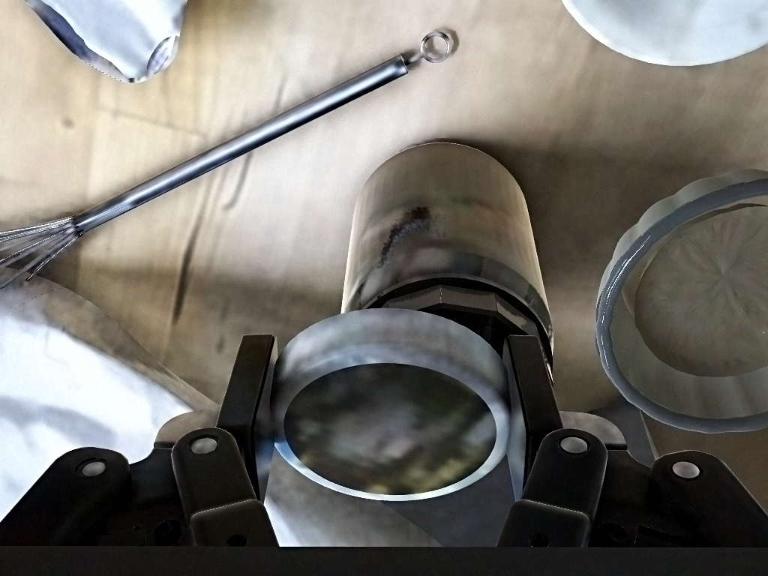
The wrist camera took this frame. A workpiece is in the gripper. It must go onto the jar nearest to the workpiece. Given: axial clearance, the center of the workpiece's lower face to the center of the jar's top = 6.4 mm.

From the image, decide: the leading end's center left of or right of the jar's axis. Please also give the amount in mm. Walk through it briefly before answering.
Leading end at x=390, y=391, jar at x=448, y=390
Gap along the axis ≈ 6.4 mm
Pushed straight on, it lands at x=391, y=374
Its miss has a component of 56.7 px left
Scale that way ≈ 4.28 px/mm
Offset = 56.7 / 4.28 = 13.2 mm
Answer: Left, 13.2 mm

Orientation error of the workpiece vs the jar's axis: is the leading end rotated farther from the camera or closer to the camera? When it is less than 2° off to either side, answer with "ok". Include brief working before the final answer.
If it were straight, the workpiece would be seen about 38° from end-on
It's seen about 50° from end-on
Its rear end leans 50 - 38 = 12° farther from the camera, so its leading end points closer to the camera
Answer: Closer

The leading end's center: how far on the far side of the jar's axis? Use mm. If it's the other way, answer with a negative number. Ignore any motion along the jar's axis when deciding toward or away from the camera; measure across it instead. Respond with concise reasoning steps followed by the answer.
Leading end at x=390, y=391, jar at x=448, y=390
Gap along the axis ≈ 6.4 mm
Pushed straight on, it lands at x=391, y=374
Its miss has a component of 16.1 px closer to the camera
Scale that way ≈ 3.42 px/mm
Offset = 16.1 / 3.42 = 4.7 mm
Answer: -4.7

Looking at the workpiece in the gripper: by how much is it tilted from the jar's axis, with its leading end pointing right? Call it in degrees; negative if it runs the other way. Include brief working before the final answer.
Leading end at x=390, y=391
10 mm back along its center line: x=389, y=426
If it were straight, that would be at x=389, y=419
The difference has a component of 0.4 px left
At about 4.59 px/mm, that's 0.4 / 4.59 = 0.1 mm
Its rear end leans asin(0.1 / 10) = 1° that way, so its leading end points right
Answer: +1

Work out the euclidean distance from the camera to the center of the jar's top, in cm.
21.3 cm

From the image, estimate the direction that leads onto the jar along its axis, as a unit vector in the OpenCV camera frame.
[0.03, -0.52, 0.85]

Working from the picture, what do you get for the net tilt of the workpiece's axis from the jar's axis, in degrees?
12°
